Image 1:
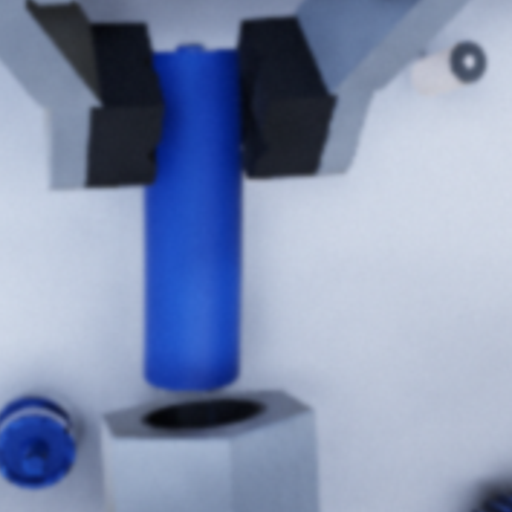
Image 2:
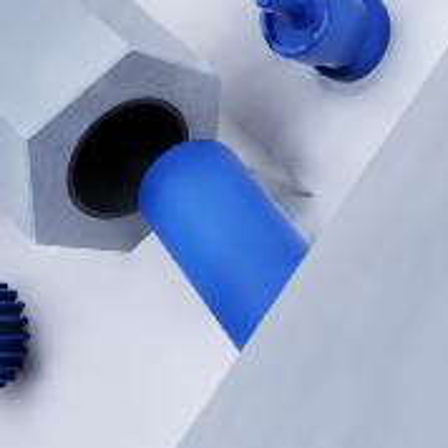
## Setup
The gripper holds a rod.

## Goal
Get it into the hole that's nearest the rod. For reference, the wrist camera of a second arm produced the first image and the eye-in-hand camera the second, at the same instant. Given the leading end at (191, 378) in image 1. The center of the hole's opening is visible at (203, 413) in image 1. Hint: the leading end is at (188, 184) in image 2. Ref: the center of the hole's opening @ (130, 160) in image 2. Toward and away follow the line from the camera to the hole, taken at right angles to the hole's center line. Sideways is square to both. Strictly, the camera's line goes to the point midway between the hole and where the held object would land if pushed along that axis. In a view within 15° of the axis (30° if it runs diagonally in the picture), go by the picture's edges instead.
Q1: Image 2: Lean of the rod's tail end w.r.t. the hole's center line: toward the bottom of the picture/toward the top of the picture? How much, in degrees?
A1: down, 7 degrees
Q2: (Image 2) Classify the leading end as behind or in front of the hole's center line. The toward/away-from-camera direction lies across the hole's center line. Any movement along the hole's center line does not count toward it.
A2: behind
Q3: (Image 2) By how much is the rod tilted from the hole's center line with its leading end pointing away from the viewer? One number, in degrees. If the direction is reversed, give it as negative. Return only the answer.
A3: 7
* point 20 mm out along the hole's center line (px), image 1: (194, 279)
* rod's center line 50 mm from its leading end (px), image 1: (190, 48)
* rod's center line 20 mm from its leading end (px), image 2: (261, 279)
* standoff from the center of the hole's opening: 4 mm
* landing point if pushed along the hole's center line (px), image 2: (170, 166)
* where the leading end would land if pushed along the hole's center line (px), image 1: (193, 404)
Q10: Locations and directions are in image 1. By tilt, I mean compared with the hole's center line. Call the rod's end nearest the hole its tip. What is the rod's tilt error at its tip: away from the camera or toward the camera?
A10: The tip is off by 8° away from the camera.
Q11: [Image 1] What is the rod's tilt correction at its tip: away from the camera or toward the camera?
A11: The tip needs 8° toward the camera.
